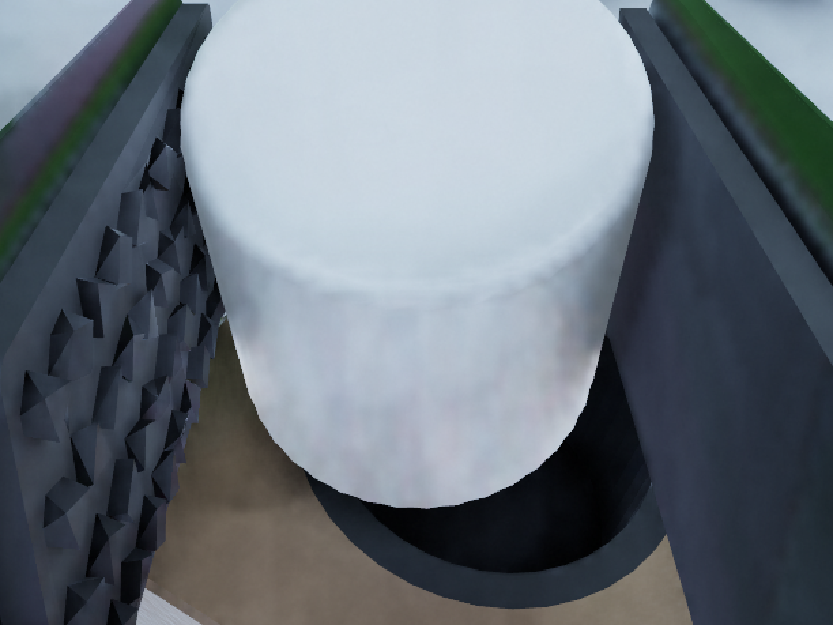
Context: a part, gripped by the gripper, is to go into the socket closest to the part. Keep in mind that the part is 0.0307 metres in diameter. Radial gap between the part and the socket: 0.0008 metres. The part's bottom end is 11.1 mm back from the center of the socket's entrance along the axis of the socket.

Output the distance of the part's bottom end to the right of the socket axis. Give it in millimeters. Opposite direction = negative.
-8.3

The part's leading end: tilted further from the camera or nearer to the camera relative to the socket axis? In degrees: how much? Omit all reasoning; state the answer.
further, 9°

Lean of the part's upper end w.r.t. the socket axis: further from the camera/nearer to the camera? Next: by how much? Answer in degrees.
nearer, 9°

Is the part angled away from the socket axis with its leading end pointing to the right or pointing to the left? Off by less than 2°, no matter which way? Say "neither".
right

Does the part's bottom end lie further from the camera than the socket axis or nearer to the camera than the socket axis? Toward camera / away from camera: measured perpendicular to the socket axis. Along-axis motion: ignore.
nearer
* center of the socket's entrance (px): [491, 412]
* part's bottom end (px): [418, 343]
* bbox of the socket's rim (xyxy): [325, 280, 656, 572]
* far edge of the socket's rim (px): [524, 288]
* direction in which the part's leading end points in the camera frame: [0.04, 0.55, 0.84]
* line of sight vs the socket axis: 33°
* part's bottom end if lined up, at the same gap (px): [514, 347]
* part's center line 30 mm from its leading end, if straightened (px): [476, 90]
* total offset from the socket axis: 8.7 mm
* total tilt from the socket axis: 11°
